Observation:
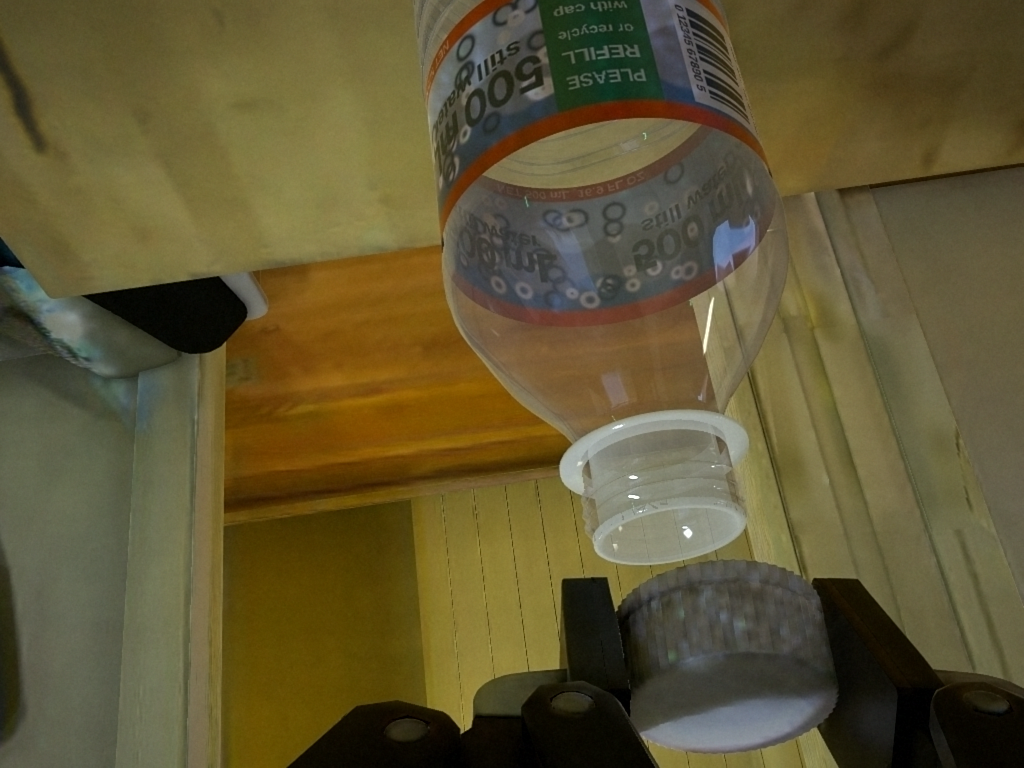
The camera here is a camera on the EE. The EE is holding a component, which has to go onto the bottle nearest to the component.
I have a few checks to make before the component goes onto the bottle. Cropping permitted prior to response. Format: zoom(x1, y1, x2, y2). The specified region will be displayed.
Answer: zoom(490, 328, 930, 768)
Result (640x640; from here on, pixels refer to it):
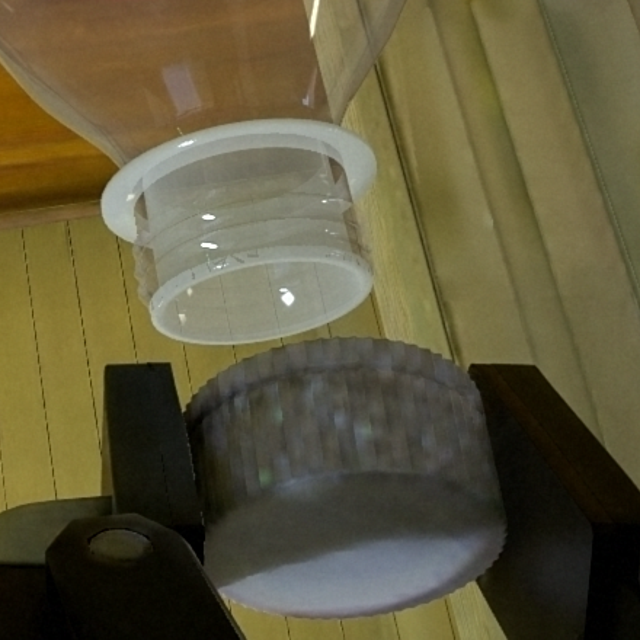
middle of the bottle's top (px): [261, 303]
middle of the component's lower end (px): [328, 419]
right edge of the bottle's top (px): [374, 282]
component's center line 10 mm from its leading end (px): [342, 509]
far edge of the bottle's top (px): [270, 340]
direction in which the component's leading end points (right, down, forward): [-0.01, -0.72, 0.70]
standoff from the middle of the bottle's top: 17 mm
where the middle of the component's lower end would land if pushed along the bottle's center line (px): [295, 268]
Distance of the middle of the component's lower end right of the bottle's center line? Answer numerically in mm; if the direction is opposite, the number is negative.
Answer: 4
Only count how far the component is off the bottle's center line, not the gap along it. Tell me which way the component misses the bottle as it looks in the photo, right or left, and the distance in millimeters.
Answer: Right, 4 millimeters
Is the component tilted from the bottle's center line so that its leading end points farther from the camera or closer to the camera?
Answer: farther
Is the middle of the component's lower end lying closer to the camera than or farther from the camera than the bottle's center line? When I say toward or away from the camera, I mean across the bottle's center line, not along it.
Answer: closer
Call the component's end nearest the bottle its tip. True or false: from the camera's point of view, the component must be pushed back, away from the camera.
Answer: True
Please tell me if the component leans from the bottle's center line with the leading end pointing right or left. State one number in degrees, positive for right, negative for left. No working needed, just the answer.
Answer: 2.7
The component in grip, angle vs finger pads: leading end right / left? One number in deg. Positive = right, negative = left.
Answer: -0.6
